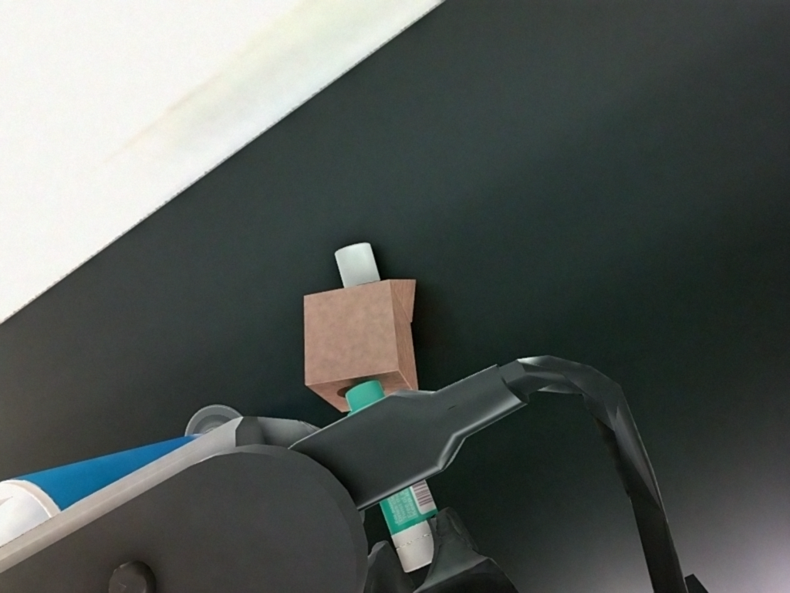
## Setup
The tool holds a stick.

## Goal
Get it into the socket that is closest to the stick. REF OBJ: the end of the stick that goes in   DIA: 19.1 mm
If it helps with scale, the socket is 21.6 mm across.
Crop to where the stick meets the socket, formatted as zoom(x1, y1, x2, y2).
zoom(220, 270, 490, 540)
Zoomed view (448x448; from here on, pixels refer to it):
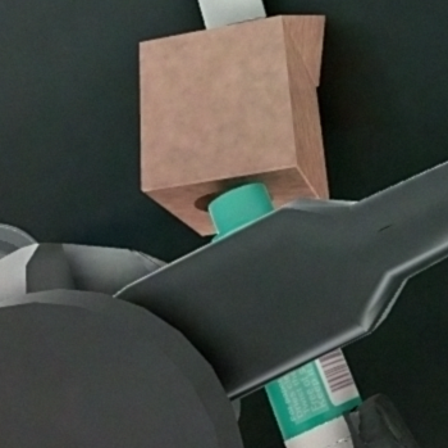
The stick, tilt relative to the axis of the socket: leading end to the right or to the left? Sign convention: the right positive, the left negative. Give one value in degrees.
-16.9
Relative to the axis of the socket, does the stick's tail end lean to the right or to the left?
right
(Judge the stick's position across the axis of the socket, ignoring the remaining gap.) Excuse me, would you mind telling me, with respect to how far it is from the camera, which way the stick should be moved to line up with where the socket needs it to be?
Farther from the camera
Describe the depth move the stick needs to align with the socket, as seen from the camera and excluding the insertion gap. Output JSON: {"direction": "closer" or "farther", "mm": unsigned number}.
{"direction": "farther", "mm": 15}
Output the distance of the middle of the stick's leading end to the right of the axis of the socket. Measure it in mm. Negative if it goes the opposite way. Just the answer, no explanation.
1
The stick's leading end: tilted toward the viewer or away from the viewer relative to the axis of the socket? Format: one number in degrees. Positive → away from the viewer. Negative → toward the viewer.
-1.1
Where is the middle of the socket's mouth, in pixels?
[234, 201]
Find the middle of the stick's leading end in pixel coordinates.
[236, 197]
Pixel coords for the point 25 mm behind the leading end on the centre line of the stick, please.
[274, 292]
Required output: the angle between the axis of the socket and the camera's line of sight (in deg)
73.2 deg
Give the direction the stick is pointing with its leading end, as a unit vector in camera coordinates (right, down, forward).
[-0.38, -0.83, 0.40]
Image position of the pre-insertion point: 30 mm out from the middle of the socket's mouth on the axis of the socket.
[241, 317]
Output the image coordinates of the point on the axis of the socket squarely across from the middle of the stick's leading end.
[234, 214]
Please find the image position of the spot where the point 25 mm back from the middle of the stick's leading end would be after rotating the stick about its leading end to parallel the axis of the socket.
[243, 299]
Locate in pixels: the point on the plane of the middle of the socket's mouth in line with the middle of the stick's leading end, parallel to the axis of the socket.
[236, 183]
